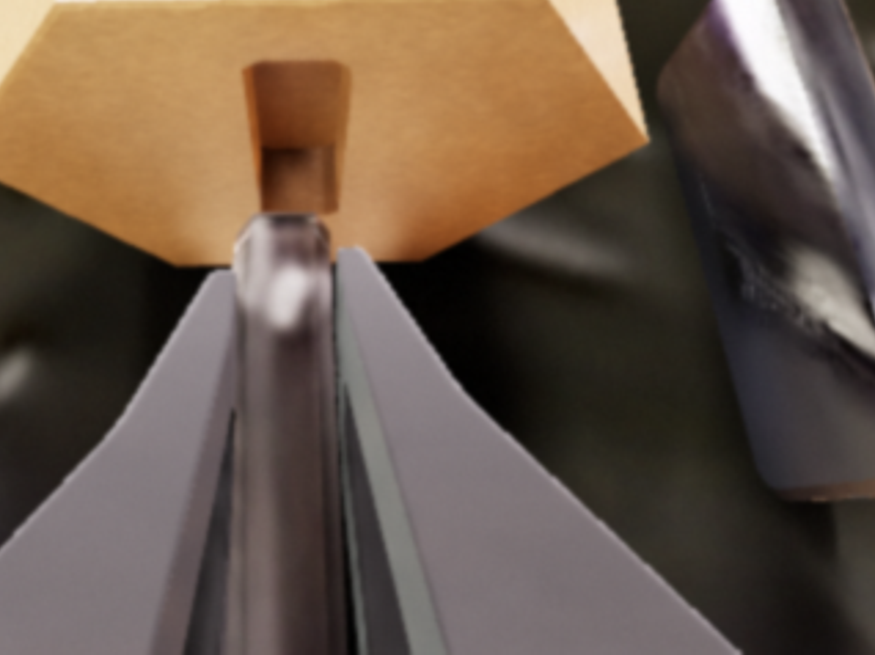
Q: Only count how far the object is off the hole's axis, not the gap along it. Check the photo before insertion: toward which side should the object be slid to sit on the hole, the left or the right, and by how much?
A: The right, 2 mm
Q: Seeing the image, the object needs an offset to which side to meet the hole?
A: The right
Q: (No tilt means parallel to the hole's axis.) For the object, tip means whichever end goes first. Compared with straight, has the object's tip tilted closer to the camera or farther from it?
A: Closer to the camera.
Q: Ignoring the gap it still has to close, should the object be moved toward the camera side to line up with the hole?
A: Yes
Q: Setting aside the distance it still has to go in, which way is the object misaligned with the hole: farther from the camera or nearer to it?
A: Farther
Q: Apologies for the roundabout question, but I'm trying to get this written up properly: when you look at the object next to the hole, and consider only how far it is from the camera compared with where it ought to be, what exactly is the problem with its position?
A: It's too far from the camera
